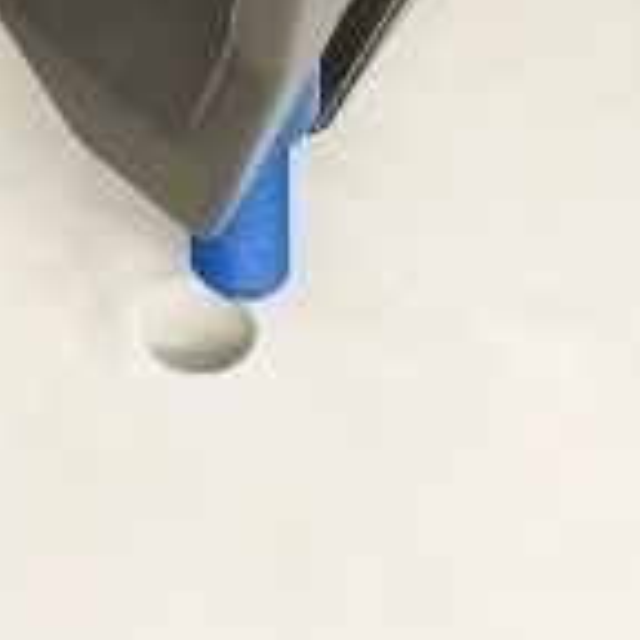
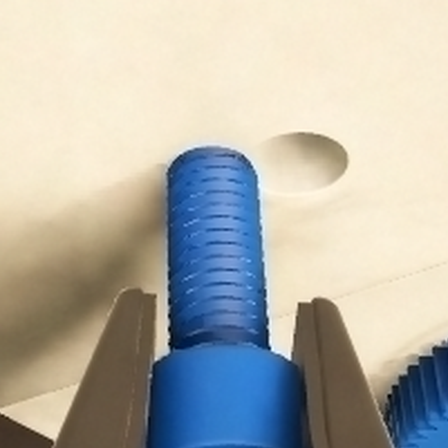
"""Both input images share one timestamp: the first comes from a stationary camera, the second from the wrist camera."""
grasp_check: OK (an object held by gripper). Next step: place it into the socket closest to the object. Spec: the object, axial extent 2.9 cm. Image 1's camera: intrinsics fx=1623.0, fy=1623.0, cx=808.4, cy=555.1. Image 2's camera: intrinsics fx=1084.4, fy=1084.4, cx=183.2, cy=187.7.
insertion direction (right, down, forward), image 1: [-0.24, 0.49, 0.84]
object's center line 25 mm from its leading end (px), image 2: (223, 436)
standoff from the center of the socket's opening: 0.3 mm
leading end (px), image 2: (212, 174)
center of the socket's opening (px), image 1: (199, 329)
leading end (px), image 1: (241, 265)
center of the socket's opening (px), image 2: (296, 165)
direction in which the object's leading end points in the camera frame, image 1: [-0.26, 0.47, 0.84]
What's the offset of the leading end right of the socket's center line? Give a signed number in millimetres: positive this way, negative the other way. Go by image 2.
-7.5
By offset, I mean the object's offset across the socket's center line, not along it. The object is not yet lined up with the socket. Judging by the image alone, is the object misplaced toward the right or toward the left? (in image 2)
Toward the left
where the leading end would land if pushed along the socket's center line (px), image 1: (241, 267)
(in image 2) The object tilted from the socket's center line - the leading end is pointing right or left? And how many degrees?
left, 0.6°
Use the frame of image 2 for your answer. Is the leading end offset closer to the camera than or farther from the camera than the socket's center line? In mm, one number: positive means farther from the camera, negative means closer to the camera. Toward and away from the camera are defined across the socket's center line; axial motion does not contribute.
0.2
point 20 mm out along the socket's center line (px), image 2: (314, 370)
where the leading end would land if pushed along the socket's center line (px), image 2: (212, 172)
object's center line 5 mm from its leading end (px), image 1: (239, 229)
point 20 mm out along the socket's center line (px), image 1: (180, 167)
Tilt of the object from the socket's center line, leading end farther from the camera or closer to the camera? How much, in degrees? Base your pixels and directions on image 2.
farther, 1.3°
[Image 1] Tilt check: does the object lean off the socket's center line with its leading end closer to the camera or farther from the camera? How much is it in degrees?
farther, 1.2°
